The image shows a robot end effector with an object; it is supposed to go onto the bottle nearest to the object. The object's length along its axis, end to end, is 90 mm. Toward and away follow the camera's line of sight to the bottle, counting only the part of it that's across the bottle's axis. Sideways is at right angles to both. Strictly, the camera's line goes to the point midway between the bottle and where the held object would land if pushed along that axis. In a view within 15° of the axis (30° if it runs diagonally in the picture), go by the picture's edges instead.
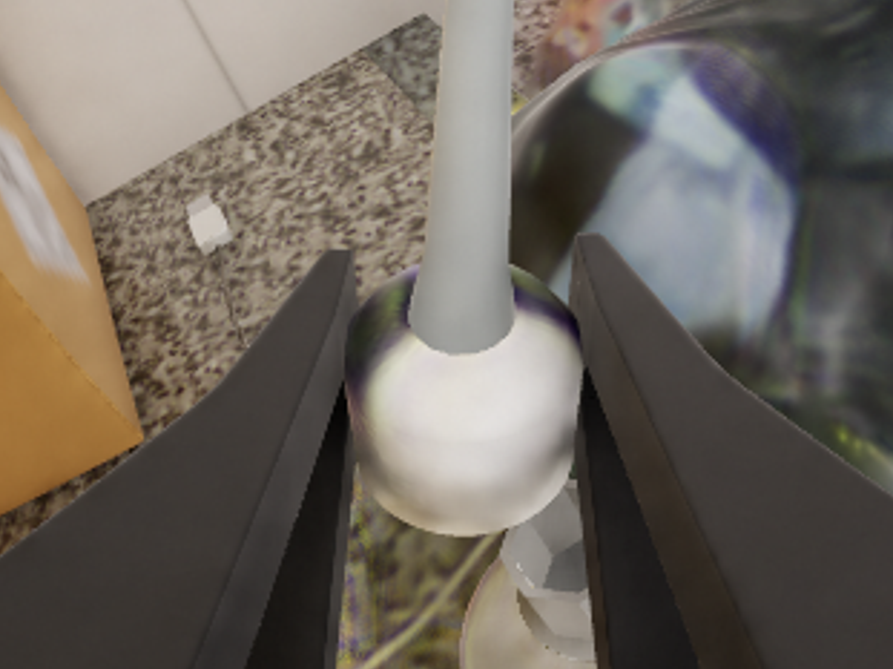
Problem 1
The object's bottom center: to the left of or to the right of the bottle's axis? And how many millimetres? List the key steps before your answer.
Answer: Bottom at [464, 444], bottle at [570, 539]
Gap along the axis ≈ 27.5 mm
Pushed straight on, it lands at [533, 548]
Its miss has a component of 36.4 px to the left
Scale that way ≈ 7.5 px/mm
Offset = 36.4 / 7.5 = 4.9 mm
=> Left, 4.9 mm
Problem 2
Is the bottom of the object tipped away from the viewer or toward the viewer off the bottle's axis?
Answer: Away
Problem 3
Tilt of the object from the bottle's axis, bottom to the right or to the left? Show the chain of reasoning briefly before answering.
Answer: Bottom at [464, 444]
50 mm back along its center line: [458, 98]
If it were straight, that would be at [270, 124]
The difference has a component of 173.9 px to the right
At about 11.79 px/mm, that's 173.9 / 11.79 = 14.7 mm
Its back end leans asin(14.7 / 50) = 17° that way, so its bottom points to the left
=> Left
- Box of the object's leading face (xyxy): [355, 362, 573, 536]
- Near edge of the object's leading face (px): [510, 528]
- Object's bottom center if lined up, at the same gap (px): [507, 433]
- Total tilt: 19 deg
